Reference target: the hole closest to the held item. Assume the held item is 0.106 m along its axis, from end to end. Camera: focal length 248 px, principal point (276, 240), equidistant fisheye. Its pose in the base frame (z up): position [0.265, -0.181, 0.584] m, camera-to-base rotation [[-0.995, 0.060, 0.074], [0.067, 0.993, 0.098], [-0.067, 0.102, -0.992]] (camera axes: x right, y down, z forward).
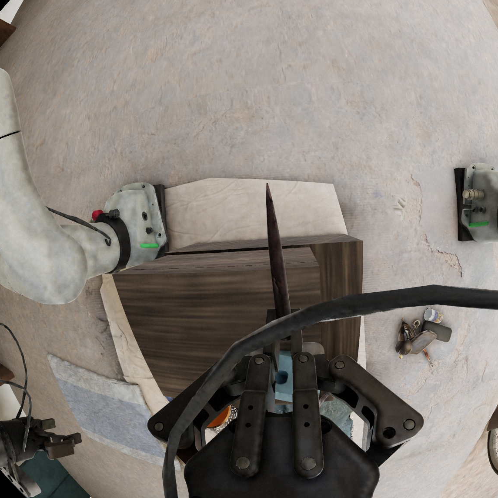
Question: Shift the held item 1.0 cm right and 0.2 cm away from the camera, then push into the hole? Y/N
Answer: No. That move goes the wrong way. Swing the held item's tail end 9° toward the camera, pivoting on its leading end. Shift the held item 1.0 cm left and 0.2 cm away from the camera. Then push it straight in.
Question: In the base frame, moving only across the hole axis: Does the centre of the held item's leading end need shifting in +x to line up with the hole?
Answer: Yes
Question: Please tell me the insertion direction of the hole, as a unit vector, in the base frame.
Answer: [0.00, 0.87, -0.50]
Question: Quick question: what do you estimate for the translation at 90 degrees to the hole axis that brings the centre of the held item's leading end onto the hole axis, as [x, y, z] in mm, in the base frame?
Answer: [10.3, -0.3, -0.5]
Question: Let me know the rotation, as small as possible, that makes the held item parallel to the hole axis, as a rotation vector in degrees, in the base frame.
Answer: [-9, -1, -1]
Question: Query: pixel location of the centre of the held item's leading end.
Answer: (286, 335)
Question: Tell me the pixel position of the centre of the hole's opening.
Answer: (280, 376)
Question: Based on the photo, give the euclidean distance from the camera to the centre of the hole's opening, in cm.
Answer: 24.9 cm
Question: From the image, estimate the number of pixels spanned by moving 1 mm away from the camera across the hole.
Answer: 0.9
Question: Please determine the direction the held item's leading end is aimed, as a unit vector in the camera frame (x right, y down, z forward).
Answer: [0.11, 0.89, 0.44]
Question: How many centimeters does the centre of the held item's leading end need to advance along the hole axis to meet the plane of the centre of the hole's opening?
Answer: Hard to tell at this size: about 6 to 8.6 cm. A closer look would help.
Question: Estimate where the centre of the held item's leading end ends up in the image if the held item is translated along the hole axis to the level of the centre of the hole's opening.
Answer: (291, 377)
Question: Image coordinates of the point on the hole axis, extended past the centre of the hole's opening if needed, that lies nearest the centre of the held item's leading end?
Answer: (271, 335)
